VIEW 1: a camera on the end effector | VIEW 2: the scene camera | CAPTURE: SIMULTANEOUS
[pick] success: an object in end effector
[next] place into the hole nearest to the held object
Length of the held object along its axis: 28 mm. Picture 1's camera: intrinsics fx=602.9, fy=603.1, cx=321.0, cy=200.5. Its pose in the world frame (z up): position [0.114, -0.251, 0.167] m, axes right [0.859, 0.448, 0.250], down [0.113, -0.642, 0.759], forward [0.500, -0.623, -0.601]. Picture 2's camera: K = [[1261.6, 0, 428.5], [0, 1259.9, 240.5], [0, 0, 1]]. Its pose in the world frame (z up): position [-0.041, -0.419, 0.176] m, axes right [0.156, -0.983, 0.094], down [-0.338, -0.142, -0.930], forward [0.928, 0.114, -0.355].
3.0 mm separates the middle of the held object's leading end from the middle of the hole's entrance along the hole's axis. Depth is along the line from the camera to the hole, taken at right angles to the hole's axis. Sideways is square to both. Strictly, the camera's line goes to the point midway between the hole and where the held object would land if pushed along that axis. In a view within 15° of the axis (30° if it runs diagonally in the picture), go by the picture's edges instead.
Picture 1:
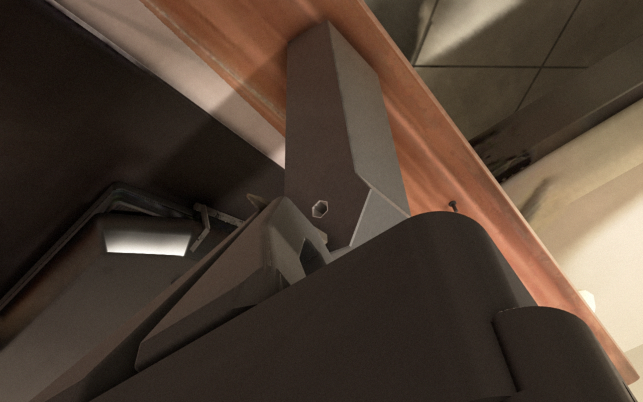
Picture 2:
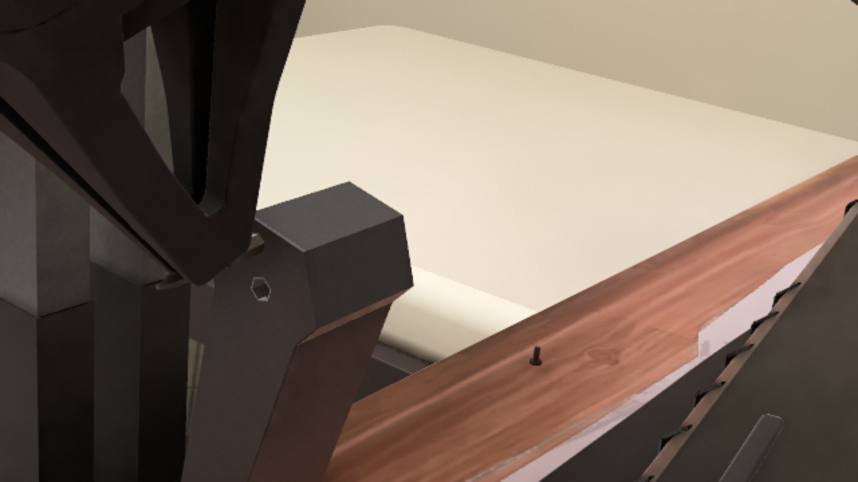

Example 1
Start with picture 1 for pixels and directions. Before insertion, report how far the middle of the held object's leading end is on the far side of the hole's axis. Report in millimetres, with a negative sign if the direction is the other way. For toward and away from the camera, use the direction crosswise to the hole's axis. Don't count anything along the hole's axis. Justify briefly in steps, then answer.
Picture 1: leading end at [321, 240], hole at [319, 209]
Picture 2: leading end at [256, 242], hole at [260, 289]
Let g be the gap along the axis, d the offset away from picture 1's camera, and s the offset downward in picture 1
s ≈ 6.9 mm
In picture 1 it looks -4.9 mm out along the axis: 0.68 g + 0.73 d - 0.02 s = -4.9
In picture 2 it looks -9.1 mm across the axis (down is positive): 1.0 d + 0.03 s = -9.1
Solving: g = 3.0 mm, d = -9.3 mm
Answer: -9.3

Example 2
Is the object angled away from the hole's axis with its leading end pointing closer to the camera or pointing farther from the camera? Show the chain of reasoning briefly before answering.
If it were straight, the object would be seen about 41° from end-on
It's seen about 45° from end-on
Its rear end leans 45 - 41 = 4° farther from the camera, so its leading end points closer to the camera
Answer: Closer

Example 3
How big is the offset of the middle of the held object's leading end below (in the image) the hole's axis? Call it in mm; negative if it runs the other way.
+6.9
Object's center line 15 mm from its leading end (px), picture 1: [284, 217]
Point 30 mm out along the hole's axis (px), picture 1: [248, 161]
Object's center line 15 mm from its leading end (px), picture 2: [205, 265]
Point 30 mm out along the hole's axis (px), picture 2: [153, 330]
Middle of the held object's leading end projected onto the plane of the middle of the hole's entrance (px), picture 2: [267, 239]
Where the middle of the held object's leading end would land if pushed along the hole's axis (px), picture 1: [327, 244]

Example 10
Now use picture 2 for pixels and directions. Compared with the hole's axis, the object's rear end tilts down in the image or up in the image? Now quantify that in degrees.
4° down

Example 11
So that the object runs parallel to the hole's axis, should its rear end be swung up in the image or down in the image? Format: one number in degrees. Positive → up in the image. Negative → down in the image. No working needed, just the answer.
+4

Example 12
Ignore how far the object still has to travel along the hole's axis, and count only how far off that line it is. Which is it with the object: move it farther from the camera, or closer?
Move it farther from the camera, 7.0 mm.

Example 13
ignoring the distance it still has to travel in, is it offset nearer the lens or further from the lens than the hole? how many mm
nearer the lens, 7.0 mm
